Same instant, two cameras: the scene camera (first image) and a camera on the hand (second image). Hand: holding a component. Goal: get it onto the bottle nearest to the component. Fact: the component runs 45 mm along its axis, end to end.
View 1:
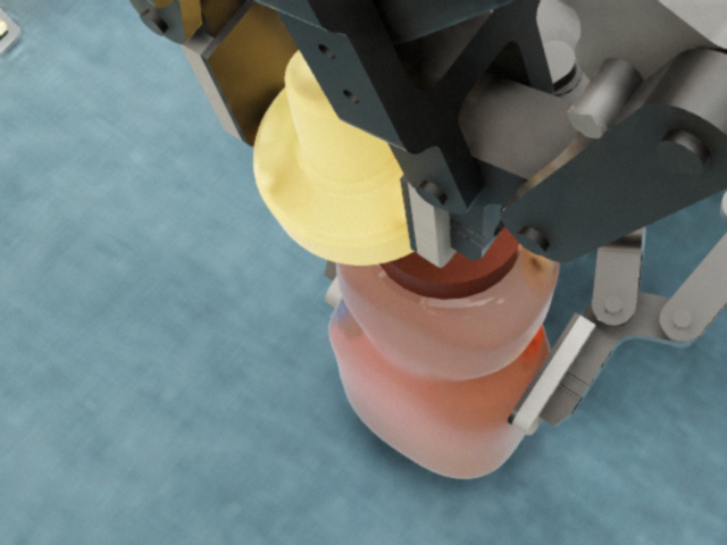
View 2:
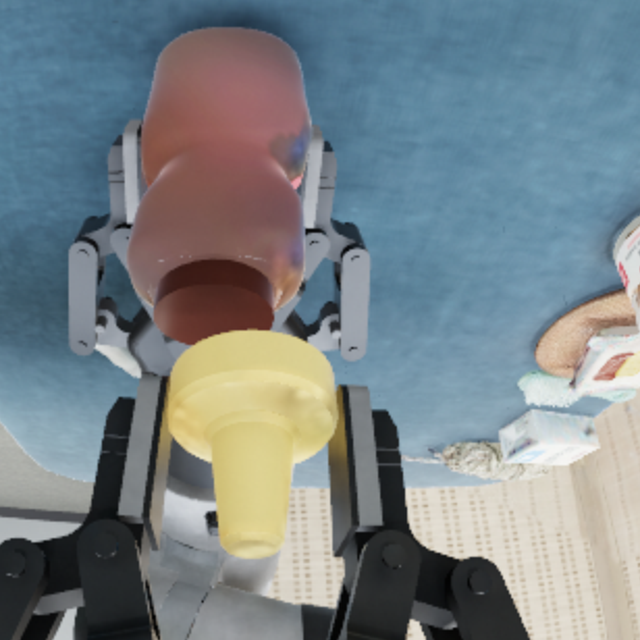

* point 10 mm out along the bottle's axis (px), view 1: x=448, y=192
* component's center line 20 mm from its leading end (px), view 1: x=352, y=129
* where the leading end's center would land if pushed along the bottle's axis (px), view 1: x=370, y=238
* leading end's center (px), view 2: x=252, y=383
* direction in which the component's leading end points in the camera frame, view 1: [0.13, 0.31, 0.94]
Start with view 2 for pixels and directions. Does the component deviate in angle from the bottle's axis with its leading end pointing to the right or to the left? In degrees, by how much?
right, 1 deg
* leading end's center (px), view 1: x=365, y=171
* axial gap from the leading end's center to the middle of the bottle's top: 28.6 mm
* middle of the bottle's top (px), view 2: x=213, y=319
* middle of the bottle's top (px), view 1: x=447, y=214
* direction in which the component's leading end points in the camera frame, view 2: [0.00, -0.78, 0.63]
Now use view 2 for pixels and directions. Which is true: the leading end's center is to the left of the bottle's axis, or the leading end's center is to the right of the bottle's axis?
right
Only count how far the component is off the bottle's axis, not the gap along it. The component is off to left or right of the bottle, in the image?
Right
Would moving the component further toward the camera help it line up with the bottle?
No
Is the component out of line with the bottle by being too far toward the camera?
Yes
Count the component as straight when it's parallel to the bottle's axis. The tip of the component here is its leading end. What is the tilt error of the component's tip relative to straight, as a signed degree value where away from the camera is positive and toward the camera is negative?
+10°
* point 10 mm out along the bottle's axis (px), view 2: x=212, y=348
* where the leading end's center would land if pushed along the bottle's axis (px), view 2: x=253, y=291
